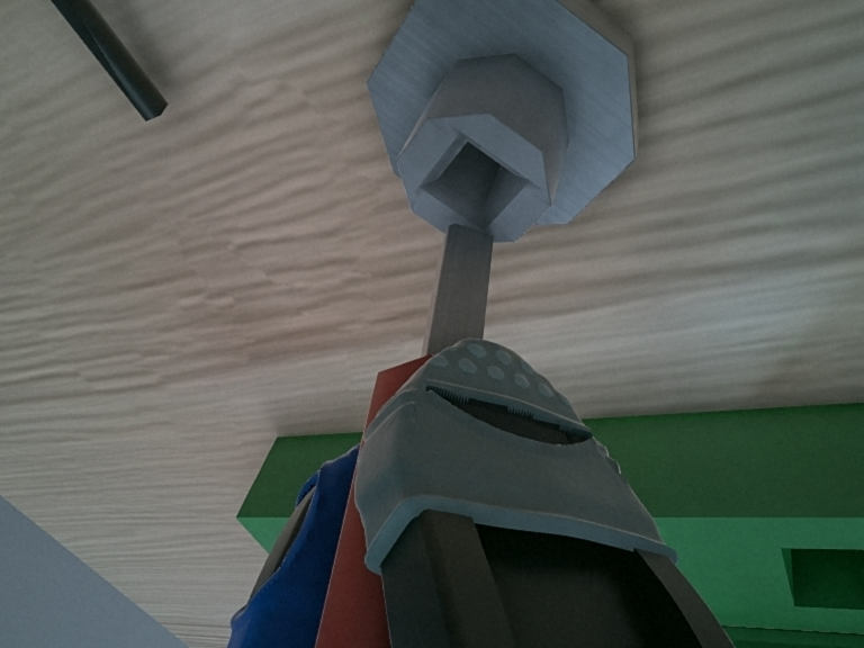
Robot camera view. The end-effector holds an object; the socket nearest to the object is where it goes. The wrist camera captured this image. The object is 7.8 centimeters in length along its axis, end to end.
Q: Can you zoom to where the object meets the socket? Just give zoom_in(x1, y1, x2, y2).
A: zoom_in(320, 90, 630, 400)
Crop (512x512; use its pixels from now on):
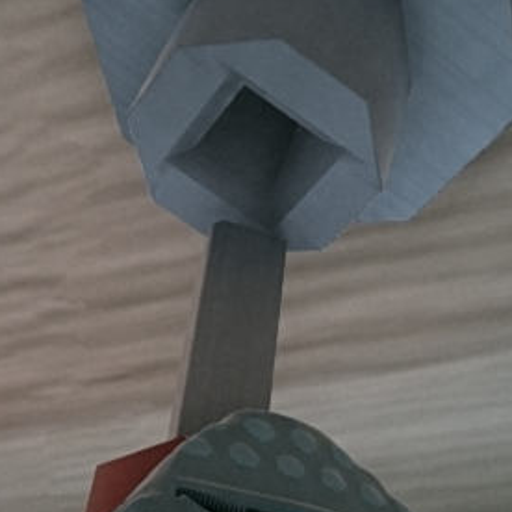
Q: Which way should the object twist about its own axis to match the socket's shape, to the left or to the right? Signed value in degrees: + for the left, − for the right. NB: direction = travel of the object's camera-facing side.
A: -19
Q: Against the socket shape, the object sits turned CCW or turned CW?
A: CCW
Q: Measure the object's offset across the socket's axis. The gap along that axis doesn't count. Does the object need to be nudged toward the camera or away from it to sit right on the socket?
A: Toward it
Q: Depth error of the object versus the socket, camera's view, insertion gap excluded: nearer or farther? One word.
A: farther
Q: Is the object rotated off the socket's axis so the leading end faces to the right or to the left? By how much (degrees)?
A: Left, 8 degrees
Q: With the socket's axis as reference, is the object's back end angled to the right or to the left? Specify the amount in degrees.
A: Right, 8 degrees
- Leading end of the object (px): (242, 247)
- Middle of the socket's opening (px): (252, 154)
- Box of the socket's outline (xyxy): [170, 76, 339, 226]
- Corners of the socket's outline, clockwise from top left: (234, 76), (339, 150), (269, 226), (170, 159)
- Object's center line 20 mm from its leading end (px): (222, 390)
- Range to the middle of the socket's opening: 12.5 cm
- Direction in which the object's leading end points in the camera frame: [0.12, -0.71, 0.69]
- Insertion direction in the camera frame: [0.26, -0.68, 0.68]
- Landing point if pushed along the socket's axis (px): (249, 228)
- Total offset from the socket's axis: 8.9 mm
